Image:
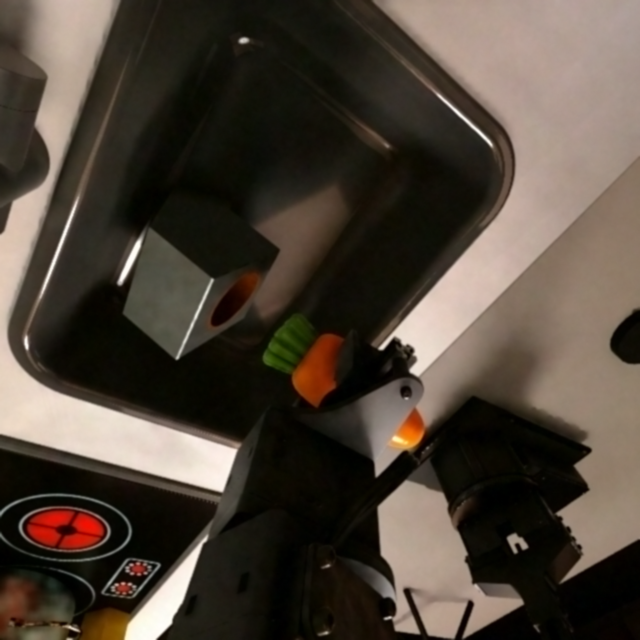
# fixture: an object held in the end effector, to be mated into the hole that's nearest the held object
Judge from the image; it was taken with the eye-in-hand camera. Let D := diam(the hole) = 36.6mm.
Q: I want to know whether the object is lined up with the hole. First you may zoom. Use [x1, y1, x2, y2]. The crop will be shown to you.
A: [90, 190, 390, 490]
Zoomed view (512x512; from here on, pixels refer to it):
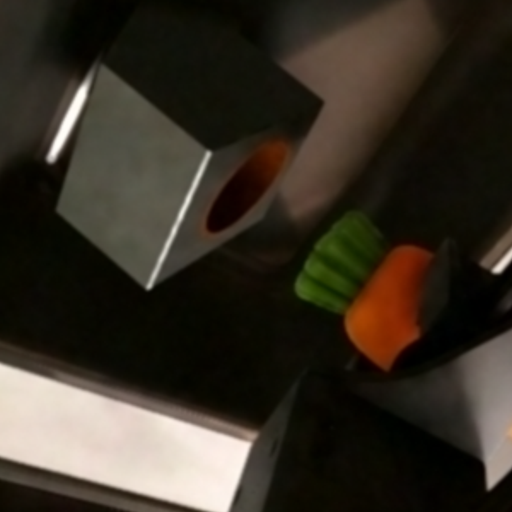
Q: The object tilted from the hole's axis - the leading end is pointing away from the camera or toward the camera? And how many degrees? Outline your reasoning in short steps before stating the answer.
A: If it were straight, the object would be seen about 80° from end-on
It's seen about 83° from end-on
Its back end leans 83 - 80 = 3° away from the camera, so its leading end points toward the camera
Answer: 3° toward
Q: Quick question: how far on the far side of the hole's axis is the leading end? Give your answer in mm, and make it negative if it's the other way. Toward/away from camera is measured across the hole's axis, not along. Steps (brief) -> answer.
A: Leading end at [316, 243], hole at [247, 187]
Gap along the axis ≈ 29.2 mm
Pushed straight in, it lands at [244, 184]
Its miss has a component of 4.7 px toward the camera
Scale that way ≈ 1.0 px/mm
Offset = 4.7 / 1.0 = 4.7 mm
Answer: -4.7
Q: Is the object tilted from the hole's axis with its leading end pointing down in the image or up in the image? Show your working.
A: Leading end at [316, 243]
30 mm back along its center line: [395, 301]
If it were straight, that would be at [392, 305]
The difference has a component of 5.5 px up in the image
At about 3.33 px/mm, that's 5.5 / 3.33 = 1.7 mm
Its back end leans asin(1.7 / 30) = 3° that way, so its leading end points down in the image
Answer: Down
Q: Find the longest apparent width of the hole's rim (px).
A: 116
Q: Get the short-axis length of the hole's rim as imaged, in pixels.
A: 36
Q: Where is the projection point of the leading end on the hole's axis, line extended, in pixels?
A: [318, 245]
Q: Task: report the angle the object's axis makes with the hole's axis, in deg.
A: 5
